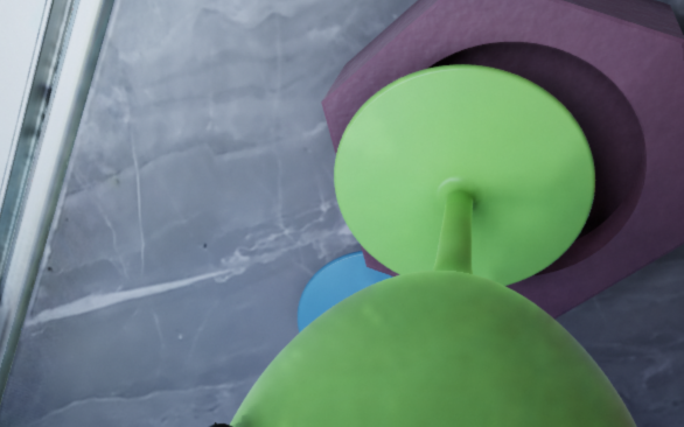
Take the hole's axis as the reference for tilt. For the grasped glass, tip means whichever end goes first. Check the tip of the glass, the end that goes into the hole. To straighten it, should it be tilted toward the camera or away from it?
Away from it

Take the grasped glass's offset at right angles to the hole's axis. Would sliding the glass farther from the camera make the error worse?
Yes

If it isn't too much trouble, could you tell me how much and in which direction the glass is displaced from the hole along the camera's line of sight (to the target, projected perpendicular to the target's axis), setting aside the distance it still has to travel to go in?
2 mm away from the camera

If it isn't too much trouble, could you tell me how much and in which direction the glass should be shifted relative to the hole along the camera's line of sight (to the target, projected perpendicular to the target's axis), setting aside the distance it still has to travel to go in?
2 mm toward the camera

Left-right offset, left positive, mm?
13 mm

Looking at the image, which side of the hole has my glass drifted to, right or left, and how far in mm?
Left, 13 mm

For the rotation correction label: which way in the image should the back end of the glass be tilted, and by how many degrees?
Left, 2.9°

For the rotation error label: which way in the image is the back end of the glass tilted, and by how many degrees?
Right, 2.9°

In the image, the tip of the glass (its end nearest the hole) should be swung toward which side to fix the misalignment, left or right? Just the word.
right
